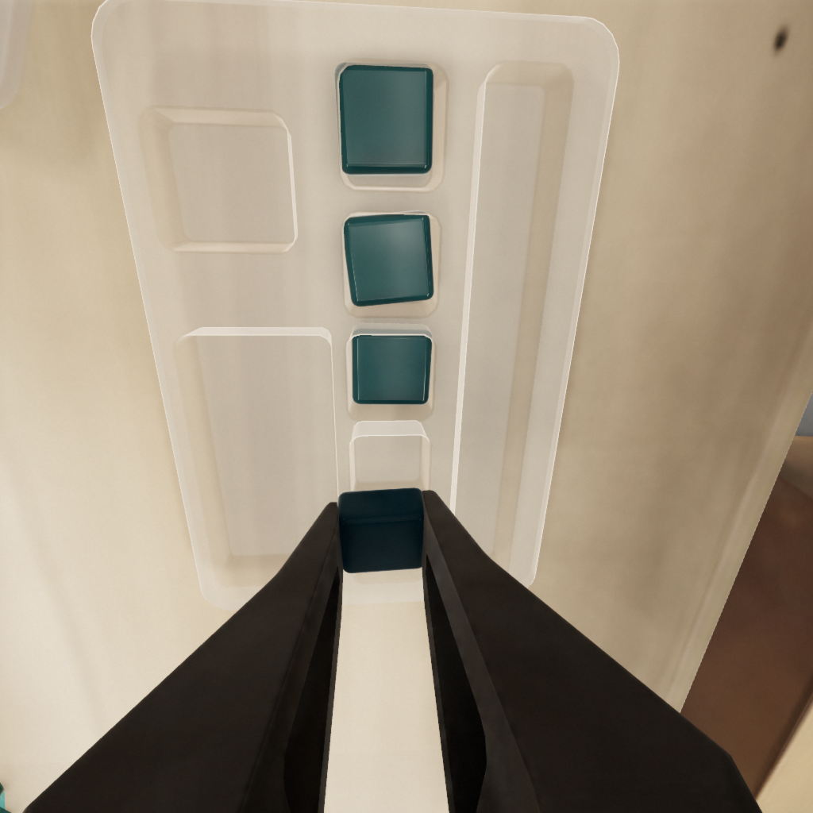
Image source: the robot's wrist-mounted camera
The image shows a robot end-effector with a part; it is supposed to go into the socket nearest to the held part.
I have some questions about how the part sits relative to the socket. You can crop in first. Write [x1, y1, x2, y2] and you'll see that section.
[280, 360, 490, 570]
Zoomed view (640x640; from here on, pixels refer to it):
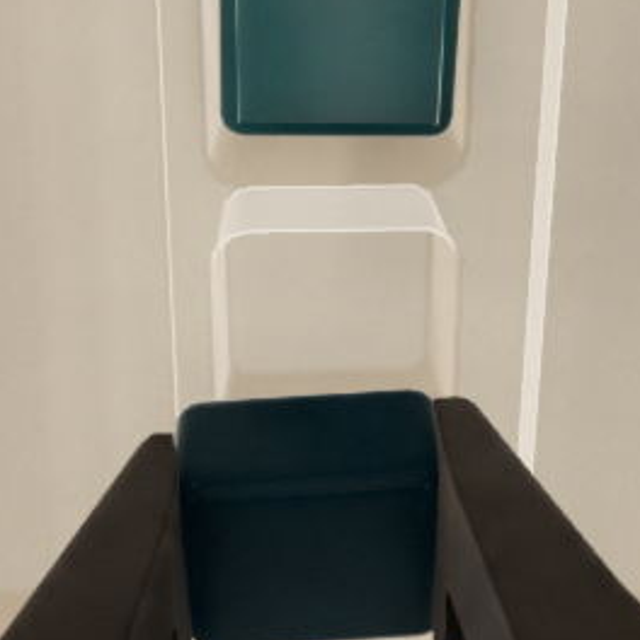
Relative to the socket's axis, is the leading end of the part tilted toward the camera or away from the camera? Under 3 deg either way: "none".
Toward
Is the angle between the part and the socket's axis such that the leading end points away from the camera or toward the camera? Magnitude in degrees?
Toward, 11 deg
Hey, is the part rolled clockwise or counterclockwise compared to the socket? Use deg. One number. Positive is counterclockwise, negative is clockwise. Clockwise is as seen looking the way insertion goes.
3
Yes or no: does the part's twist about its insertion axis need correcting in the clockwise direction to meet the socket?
Yes
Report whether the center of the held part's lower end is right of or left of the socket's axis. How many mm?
Left, 3.0 mm
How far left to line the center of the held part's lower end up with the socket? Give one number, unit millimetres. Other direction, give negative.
-3.0
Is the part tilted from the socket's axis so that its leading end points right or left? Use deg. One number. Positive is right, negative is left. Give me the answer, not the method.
1
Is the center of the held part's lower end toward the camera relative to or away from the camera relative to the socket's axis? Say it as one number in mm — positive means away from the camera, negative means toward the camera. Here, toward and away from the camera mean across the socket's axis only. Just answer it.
2.6
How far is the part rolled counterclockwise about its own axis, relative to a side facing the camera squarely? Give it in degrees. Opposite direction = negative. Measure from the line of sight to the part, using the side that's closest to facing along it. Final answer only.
0
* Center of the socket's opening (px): (335, 346)
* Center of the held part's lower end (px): (310, 473)
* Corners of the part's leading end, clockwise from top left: (174, 391), (434, 376), (431, 546), (195, 561)
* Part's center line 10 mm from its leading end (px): (314, 572)
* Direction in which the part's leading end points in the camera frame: [-0.08, -0.57, 0.82]
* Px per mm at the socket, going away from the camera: 9.5
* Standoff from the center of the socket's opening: 15.0 mm
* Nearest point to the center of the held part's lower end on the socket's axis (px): (344, 443)
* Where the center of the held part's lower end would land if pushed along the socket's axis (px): (304, 373)
